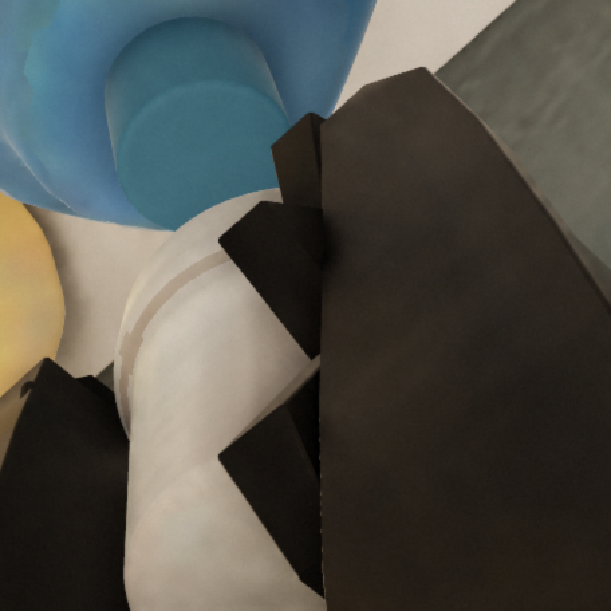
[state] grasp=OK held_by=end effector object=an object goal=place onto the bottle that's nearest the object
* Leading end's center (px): (305, 346)
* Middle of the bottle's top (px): (207, 161)
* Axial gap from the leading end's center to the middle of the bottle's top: 28 mm
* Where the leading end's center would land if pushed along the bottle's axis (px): (239, 140)
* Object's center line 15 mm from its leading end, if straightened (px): (355, 505)
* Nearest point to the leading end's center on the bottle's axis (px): (265, 372)
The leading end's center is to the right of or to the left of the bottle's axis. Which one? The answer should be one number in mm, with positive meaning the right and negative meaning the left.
3
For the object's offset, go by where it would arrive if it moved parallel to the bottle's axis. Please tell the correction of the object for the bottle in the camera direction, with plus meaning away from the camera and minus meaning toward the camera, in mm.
+1 mm
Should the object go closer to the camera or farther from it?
Farther
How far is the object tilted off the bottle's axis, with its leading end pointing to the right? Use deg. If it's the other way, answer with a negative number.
10
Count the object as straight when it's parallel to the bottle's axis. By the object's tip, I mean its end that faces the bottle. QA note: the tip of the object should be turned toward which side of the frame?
Left
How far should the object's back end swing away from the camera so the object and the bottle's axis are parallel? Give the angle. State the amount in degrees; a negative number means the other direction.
9
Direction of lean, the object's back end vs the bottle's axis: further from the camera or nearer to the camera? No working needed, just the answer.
Nearer
